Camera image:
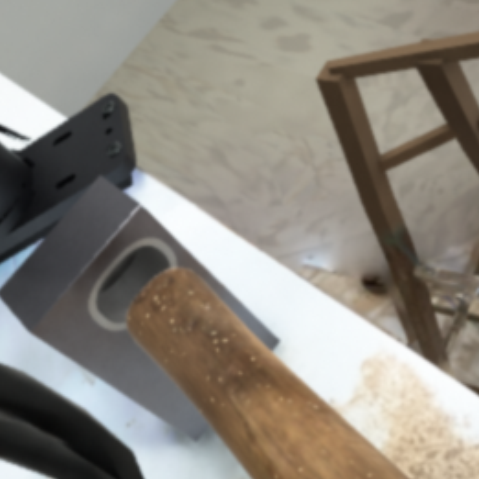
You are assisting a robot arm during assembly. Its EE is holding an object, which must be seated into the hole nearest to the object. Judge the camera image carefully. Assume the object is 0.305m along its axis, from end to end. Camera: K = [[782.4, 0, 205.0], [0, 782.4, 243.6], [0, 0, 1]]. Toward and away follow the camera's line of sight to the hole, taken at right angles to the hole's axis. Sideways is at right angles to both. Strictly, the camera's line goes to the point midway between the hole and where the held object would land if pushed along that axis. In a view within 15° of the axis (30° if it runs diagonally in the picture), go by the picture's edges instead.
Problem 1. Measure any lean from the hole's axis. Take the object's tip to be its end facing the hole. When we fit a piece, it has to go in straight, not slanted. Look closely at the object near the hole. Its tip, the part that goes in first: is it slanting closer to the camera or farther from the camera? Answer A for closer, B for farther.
B

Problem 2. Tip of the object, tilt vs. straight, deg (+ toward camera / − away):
-8.0°

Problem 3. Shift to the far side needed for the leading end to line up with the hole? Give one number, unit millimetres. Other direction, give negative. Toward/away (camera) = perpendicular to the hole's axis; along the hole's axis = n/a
2

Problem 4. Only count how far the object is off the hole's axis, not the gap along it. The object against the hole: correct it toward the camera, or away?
away

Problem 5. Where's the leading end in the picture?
(159, 300)

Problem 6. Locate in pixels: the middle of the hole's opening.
(133, 284)

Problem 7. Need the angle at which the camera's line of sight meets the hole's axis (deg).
41.8°

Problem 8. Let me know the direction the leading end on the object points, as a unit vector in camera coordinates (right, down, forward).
[-0.45, -0.38, 0.81]

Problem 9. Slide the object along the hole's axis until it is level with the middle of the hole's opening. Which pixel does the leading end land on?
(134, 278)

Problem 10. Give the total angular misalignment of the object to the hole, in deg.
8.9°
